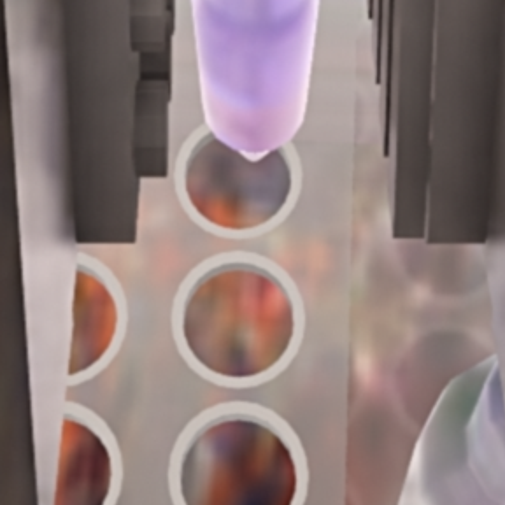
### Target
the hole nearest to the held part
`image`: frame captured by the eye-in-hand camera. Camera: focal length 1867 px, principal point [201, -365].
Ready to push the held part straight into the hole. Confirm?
Yes. It's lined up and straight, so guide it straight in.
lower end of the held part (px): [253, 155]
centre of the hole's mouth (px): [238, 175]
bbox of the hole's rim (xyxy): [184, 123, 291, 228]
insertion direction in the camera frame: [0.03, 0.58, 0.81]
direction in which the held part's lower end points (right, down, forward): [0.02, 0.56, 0.83]
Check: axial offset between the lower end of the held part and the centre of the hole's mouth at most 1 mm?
yes
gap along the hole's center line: 0.7 mm
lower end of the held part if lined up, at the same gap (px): [238, 172]
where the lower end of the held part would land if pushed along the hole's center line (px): [253, 157]
